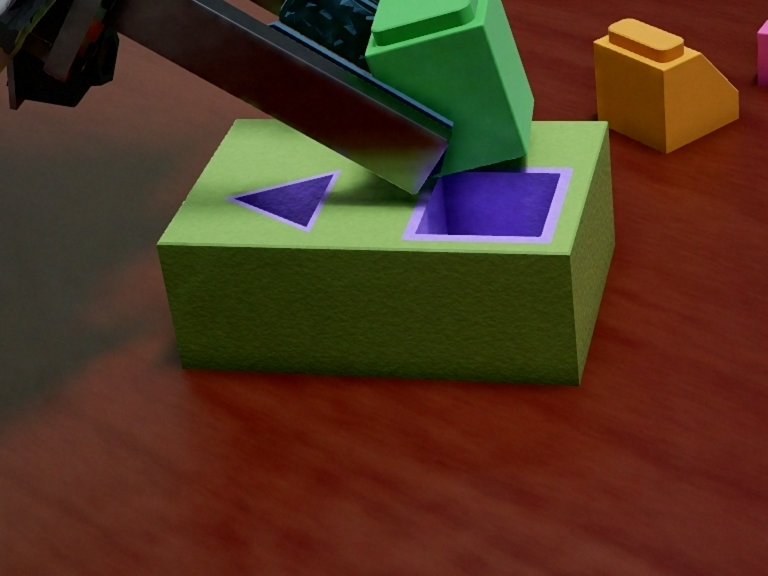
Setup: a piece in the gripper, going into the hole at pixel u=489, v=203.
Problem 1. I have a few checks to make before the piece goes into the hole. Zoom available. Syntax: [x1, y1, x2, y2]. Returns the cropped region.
[270, 0, 680, 410]
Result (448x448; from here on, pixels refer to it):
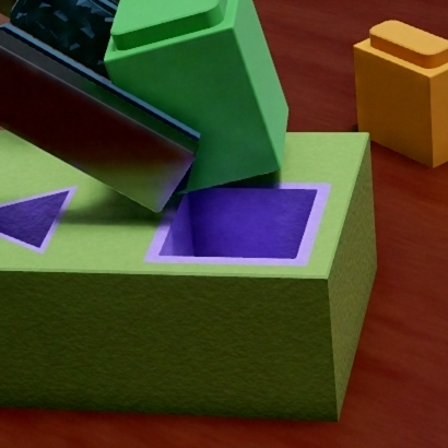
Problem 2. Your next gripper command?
Swing the piece's tail end 12 degrees right, pivoting on its lower end. Turn it 7 degrees clockwise, as seen from its tail end. Shift the piece 2 mm right and 24 mm closer to the camera. Then push it straight in.
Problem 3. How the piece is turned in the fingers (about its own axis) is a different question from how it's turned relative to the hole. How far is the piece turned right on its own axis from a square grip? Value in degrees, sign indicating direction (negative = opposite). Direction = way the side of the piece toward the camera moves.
6
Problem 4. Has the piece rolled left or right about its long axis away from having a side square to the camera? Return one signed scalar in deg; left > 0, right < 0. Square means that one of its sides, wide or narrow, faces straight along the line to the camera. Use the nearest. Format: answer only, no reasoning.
14
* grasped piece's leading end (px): (223, 154)
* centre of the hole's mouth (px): (239, 221)
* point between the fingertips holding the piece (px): (193, 132)
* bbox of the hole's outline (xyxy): [158, 187, 317, 258]
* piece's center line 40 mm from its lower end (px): (172, 9)
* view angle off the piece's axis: 65 degrees
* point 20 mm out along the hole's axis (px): (232, 147)
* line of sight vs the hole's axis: 60 degrees
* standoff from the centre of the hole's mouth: 6 mm
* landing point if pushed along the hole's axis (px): (225, 174)
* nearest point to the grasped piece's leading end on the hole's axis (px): (237, 200)
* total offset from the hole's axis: 24 mm
